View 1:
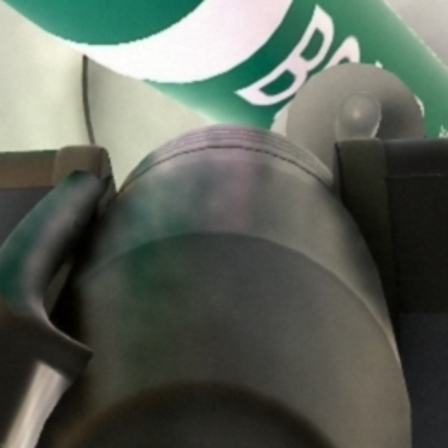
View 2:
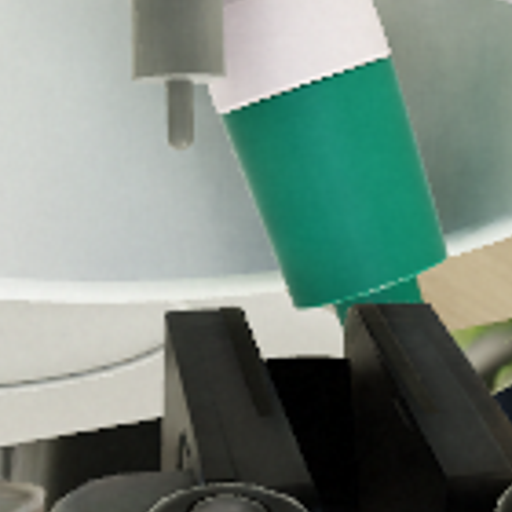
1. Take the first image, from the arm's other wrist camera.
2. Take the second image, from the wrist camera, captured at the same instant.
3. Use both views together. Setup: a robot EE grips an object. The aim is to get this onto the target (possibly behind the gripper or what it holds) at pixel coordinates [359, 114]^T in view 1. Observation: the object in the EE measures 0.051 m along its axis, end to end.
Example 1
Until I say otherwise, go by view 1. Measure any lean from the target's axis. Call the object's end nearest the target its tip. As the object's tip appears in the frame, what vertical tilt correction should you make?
Tip tilted up
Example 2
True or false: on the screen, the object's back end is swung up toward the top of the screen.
True
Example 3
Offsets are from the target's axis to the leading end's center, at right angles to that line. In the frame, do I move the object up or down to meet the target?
up
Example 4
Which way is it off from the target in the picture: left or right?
Left
